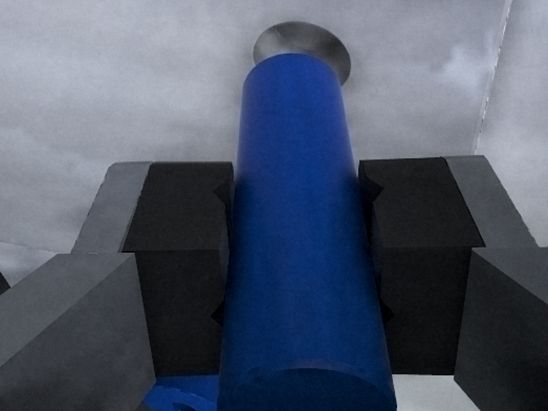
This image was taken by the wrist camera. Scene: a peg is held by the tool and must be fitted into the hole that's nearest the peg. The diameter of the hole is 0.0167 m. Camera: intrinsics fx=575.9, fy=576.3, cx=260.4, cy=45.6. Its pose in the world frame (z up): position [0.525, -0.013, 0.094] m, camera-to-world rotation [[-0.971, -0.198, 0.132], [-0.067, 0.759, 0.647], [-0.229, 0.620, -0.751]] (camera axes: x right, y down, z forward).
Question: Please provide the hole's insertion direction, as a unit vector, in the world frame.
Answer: [0.00, 0.00, -1.00]
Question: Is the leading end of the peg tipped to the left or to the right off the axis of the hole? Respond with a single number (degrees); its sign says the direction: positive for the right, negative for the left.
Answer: -10.5
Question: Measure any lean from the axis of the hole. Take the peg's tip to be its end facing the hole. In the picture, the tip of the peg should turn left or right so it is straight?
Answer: right
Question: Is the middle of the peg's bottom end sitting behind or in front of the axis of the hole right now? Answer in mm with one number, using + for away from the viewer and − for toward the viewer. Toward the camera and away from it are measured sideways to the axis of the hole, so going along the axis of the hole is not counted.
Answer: 0
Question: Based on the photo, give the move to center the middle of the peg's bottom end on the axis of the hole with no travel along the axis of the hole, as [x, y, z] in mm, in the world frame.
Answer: [-0.1, 0.0, 0.0]
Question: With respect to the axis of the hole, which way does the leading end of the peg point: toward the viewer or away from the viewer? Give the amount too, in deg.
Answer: Away, 10.7 degrees
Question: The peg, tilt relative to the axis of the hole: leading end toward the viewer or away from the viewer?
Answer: Away
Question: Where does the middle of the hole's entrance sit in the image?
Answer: (300, 62)
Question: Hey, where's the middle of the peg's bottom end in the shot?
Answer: (291, 93)
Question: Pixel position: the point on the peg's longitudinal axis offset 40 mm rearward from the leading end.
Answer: (302, 322)
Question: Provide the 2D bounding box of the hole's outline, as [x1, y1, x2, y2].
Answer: [253, 22, 349, 97]
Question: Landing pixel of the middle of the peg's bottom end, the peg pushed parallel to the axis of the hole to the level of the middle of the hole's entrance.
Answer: (300, 62)
